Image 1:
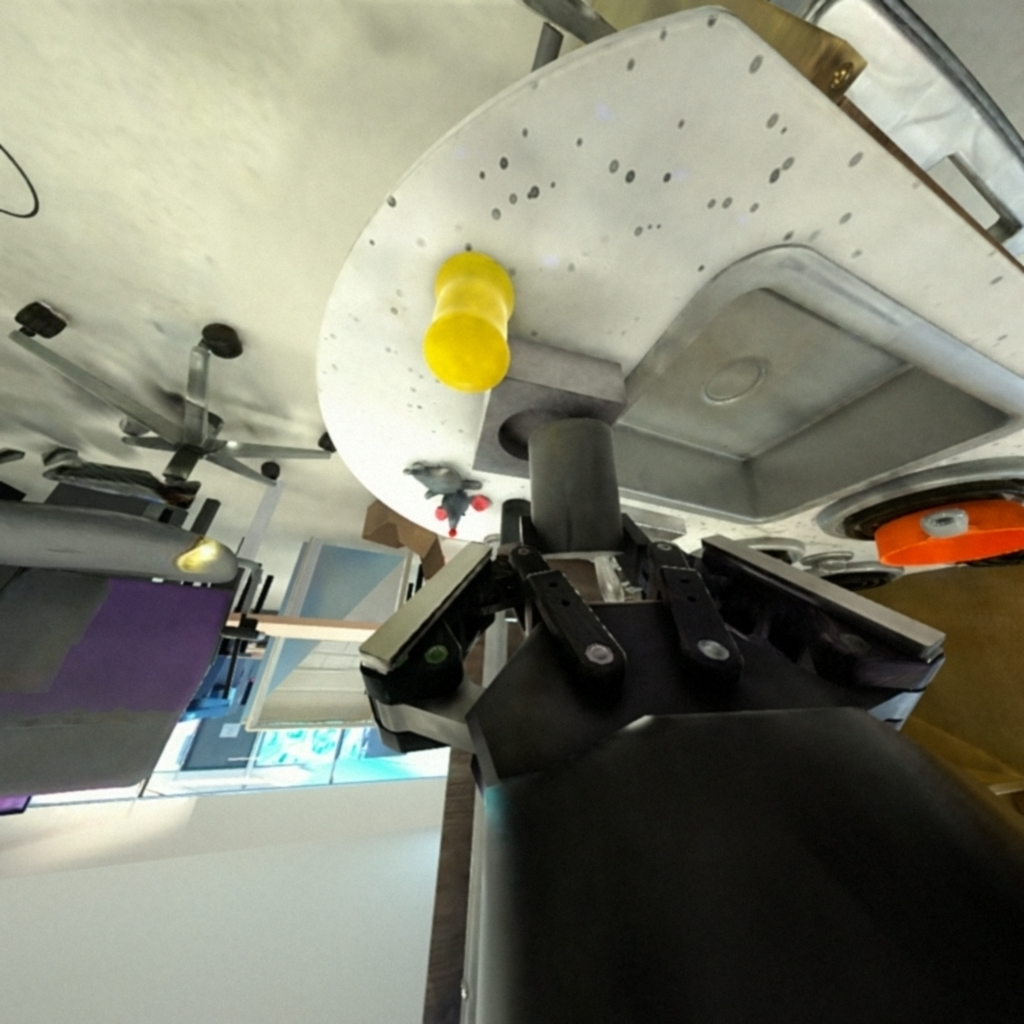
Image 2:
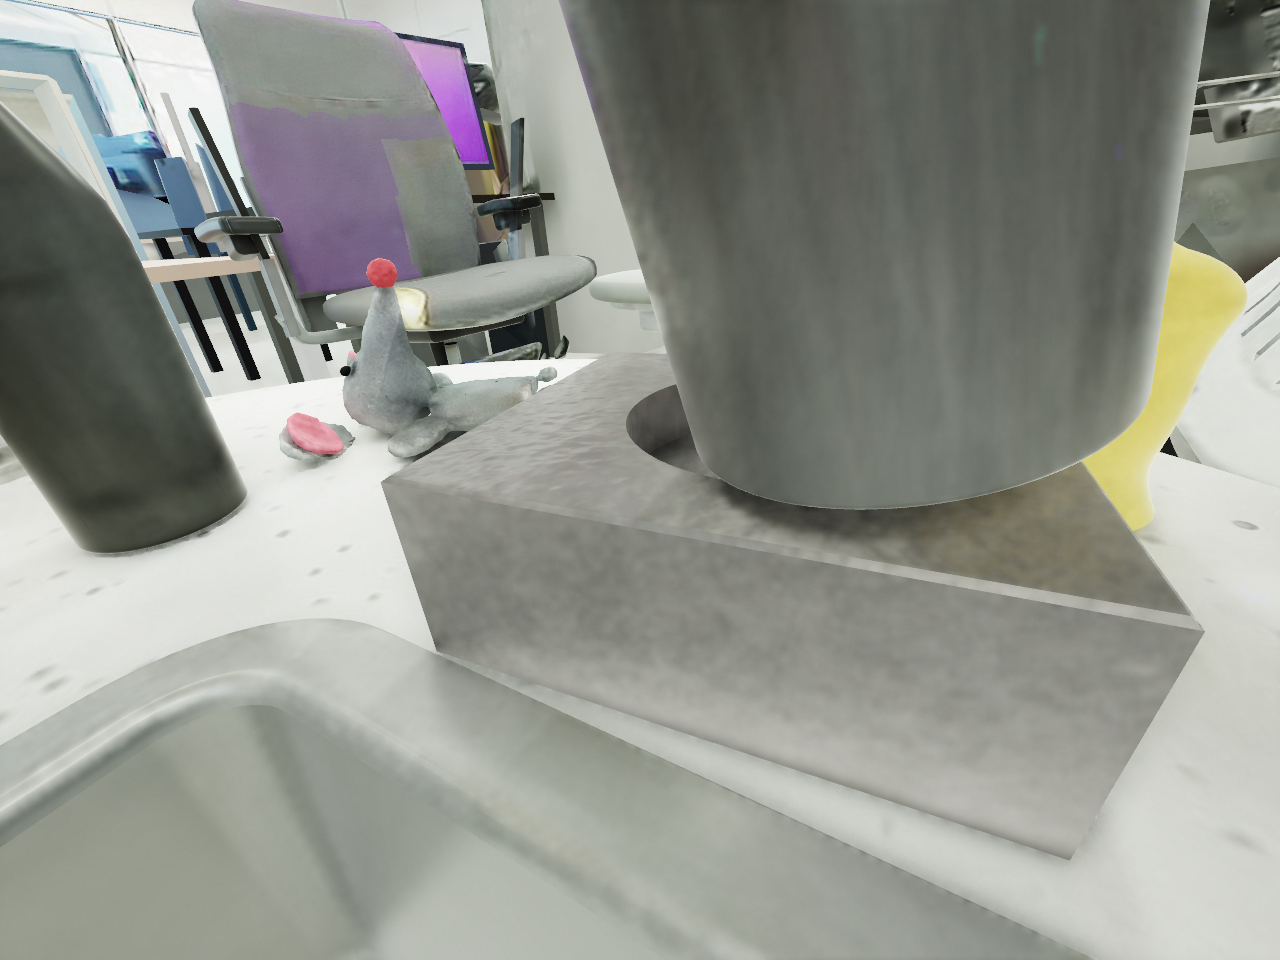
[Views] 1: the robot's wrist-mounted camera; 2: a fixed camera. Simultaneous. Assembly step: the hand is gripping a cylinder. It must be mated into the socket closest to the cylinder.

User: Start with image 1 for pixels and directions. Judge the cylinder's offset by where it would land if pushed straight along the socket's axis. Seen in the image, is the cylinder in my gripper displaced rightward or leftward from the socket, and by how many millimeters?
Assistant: Rightward, 17 mm
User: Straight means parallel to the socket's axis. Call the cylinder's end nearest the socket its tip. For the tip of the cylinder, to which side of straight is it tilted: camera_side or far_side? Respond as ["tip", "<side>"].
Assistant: ["tip", "camera_side"]
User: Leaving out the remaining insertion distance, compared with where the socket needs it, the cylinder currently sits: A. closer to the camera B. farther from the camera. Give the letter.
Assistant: A
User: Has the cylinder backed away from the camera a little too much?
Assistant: No
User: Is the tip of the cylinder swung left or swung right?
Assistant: It's swung left.
